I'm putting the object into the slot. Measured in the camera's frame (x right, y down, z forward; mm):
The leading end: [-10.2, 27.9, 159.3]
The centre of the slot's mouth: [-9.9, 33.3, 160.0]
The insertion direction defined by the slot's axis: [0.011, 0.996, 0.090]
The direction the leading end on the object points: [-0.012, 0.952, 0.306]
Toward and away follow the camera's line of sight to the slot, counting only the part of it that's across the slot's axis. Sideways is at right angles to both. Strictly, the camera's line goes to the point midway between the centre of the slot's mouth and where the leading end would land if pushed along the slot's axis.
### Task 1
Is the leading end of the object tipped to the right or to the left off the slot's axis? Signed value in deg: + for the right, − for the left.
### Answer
0
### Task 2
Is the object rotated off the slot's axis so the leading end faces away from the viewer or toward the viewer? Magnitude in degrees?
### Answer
away, 13 degrees
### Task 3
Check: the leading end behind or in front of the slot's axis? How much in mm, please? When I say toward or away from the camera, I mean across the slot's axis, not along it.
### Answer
in front, 0.2 mm
